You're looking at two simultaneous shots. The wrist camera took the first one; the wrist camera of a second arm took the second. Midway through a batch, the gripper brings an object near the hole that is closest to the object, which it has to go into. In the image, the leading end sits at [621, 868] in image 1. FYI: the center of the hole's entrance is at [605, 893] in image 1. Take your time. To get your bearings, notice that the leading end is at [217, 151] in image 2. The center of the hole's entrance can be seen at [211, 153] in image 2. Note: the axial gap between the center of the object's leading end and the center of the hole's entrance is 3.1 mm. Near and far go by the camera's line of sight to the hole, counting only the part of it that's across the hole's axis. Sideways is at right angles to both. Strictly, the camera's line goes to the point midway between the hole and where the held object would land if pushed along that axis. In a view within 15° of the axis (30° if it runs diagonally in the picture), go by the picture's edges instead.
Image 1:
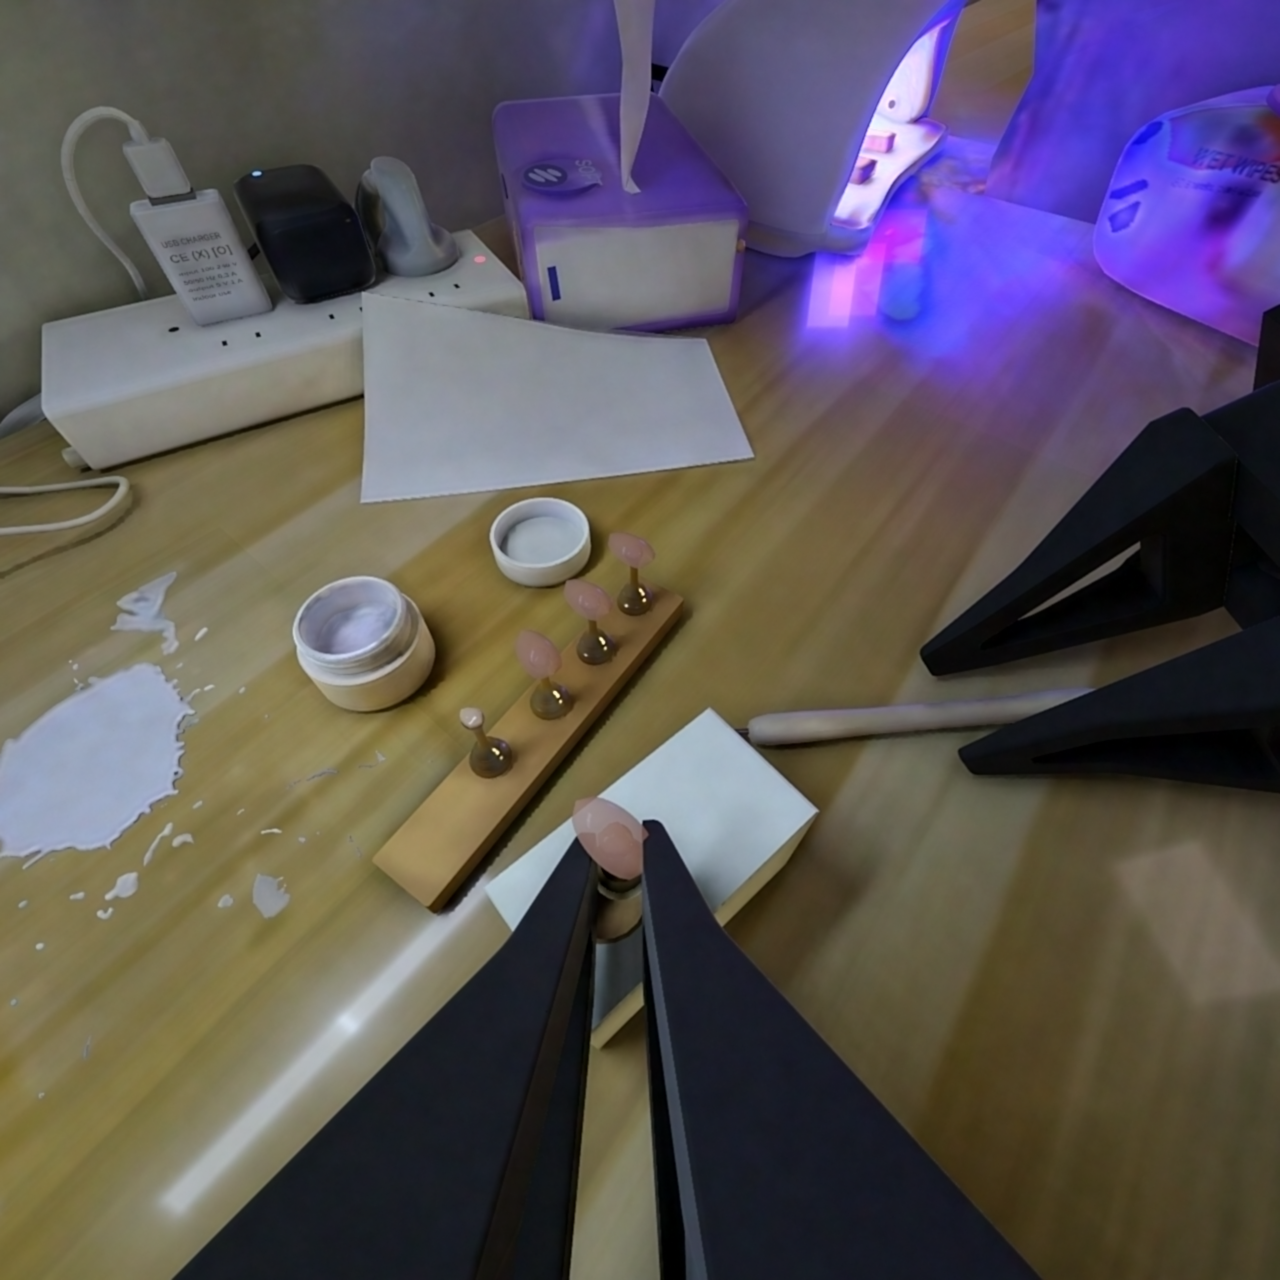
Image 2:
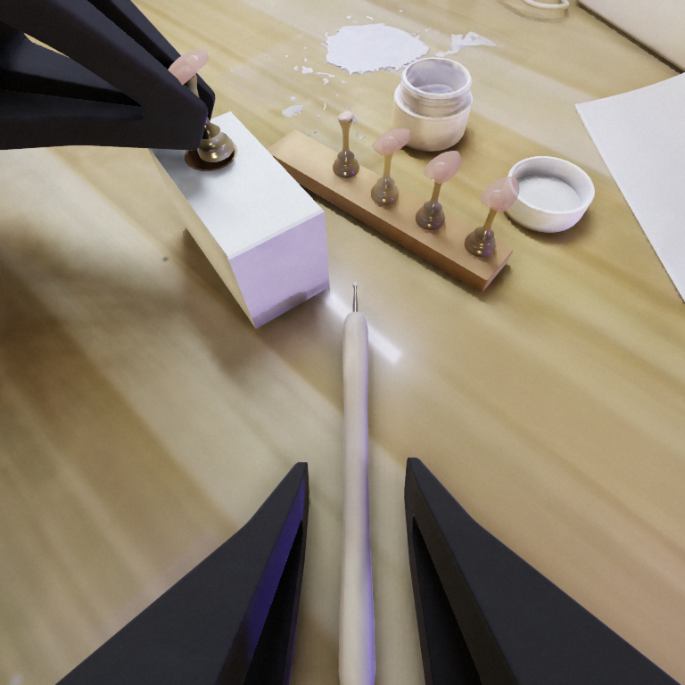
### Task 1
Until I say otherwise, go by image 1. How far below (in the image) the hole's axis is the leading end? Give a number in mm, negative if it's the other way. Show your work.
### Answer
Leading end at [621, 868], hole at [605, 893]
Gap along the axis ≈ 3.1 mm
Pushed straight in, it lands at [621, 872]
Its miss has a component of 20.5 px up in the image
Scale that way ≈ 5.53 px/mm
Offset = 20.5 / 5.53 = 3.7 mm
Answer: -3.7
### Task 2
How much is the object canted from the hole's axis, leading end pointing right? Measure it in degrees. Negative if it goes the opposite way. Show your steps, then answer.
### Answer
Leading end at [621, 868]
20 mm back along its center line: [616, 844]
If it were straight, that would be at [617, 832]
The difference has a component of 0.5 px left
At about 6.3 px/mm, that's 0.5 / 6.3 = 0.1 mm
Its upper end leans asin(0.1 / 20) = 0° that way
Answer: 0
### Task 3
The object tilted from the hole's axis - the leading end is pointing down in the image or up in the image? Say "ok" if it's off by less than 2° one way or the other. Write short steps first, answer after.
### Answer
Leading end at [621, 868]
20 mm back along its center line: [616, 844]
If it were straight, that would be at [617, 832]
The difference has a component of 11.7 px down in the image
At about 6.3 px/mm, that's 11.7 / 6.3 = 1.9 mm
Its upper end leans asin(1.9 / 20) = 5° that way, so its leading end points up in the image
Answer: up
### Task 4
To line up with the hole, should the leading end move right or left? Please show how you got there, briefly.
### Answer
Leading end at [621, 868], hole at [605, 893]
Gap along the axis ≈ 3.1 mm
Pushed straight in, it lands at [621, 872]
Its miss has a component of 15.9 px right
Scale that way ≈ 5.31 px/mm
Offset = 15.9 / 5.31 = 3.0 mm
Answer: left
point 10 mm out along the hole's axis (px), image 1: [602, 878]
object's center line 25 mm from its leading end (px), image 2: [181, 66]
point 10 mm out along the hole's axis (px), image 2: [201, 124]
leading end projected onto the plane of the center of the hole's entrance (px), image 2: [219, 160]
